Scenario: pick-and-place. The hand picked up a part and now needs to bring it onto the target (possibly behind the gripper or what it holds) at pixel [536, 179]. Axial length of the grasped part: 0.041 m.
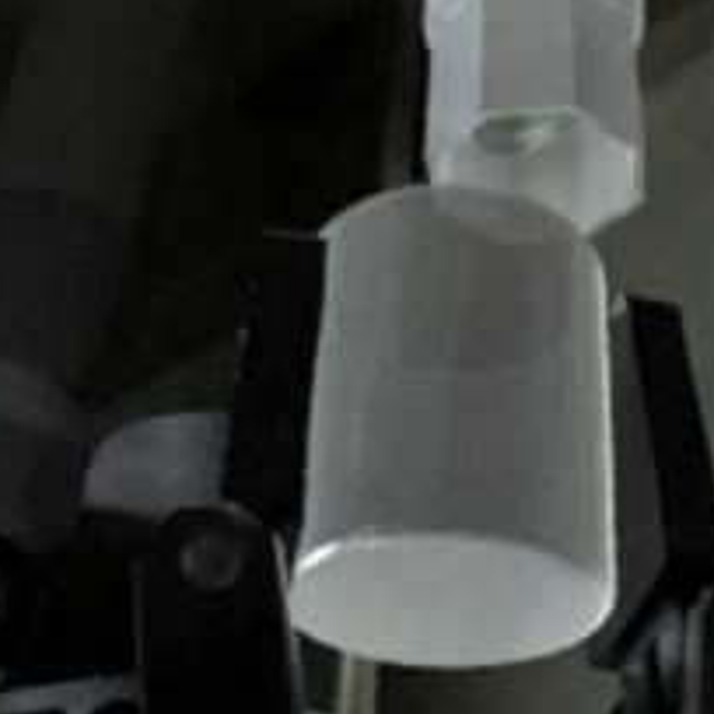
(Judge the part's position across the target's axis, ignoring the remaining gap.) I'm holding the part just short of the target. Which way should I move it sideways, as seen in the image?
Right.
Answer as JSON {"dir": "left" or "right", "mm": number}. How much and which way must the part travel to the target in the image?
{"dir": "right", "mm": 10}
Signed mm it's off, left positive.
10 mm
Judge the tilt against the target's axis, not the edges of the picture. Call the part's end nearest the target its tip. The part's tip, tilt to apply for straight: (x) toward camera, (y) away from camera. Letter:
x
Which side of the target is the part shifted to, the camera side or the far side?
The camera side, 3 mm.
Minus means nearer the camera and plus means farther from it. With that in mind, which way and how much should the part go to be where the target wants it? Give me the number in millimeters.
+3 mm
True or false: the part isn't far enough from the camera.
True
